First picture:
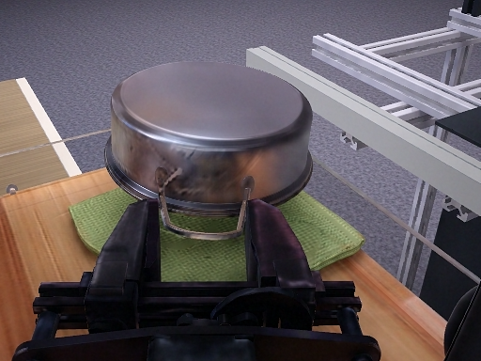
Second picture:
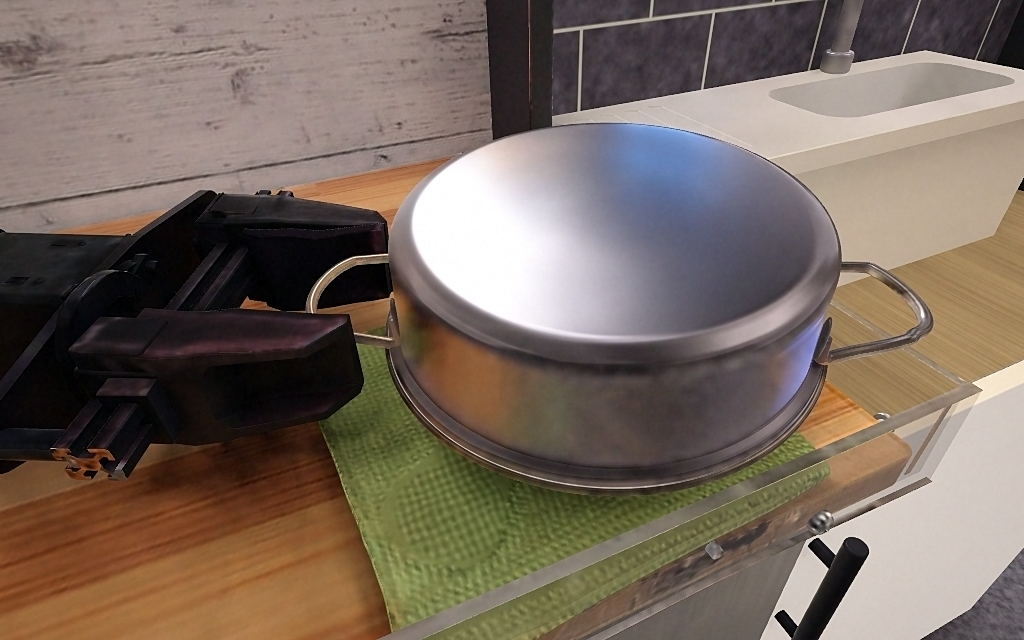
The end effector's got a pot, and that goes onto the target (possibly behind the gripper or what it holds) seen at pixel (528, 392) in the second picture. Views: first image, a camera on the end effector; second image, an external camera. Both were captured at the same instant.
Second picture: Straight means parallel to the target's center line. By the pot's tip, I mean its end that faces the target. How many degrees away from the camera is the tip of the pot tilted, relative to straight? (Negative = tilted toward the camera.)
5°
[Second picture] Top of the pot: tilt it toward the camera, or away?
Away
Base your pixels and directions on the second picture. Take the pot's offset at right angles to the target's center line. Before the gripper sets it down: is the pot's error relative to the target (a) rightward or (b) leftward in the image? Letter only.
a
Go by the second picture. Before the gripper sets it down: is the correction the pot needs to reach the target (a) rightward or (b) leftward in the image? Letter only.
b
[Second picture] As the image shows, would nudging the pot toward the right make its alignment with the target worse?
Yes
